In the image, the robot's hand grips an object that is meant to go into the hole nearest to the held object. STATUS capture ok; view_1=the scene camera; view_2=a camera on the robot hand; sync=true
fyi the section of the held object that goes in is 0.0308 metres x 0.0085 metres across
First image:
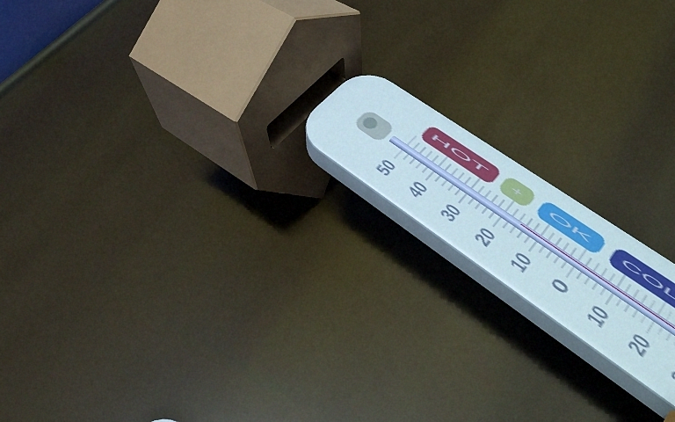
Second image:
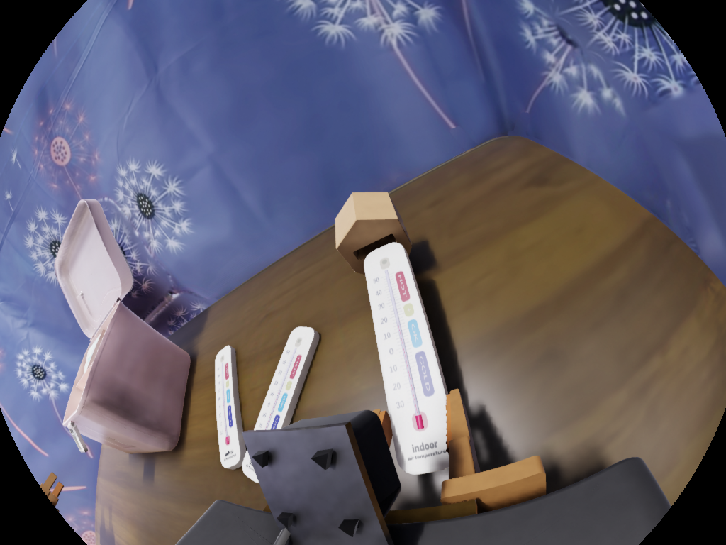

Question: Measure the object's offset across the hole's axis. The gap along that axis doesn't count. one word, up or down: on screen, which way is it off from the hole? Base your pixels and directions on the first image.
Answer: up

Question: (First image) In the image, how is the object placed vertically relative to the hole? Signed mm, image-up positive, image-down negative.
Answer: +2 mm

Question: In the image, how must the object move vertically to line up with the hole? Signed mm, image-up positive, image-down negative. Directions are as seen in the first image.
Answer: -2 mm

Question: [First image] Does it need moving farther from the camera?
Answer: No.

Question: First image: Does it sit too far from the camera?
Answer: Yes.

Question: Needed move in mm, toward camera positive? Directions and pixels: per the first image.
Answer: 5 mm

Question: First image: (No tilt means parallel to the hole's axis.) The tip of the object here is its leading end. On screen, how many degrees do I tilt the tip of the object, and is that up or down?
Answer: 5°, down

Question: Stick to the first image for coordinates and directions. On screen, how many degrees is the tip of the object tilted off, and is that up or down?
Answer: 5°, up

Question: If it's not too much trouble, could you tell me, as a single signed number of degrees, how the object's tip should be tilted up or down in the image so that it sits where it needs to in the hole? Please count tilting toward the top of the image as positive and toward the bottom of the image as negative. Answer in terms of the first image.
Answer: -5°

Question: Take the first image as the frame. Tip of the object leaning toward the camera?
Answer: Yes

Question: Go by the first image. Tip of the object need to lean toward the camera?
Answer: No

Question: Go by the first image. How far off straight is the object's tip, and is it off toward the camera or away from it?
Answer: 4°, toward the camera
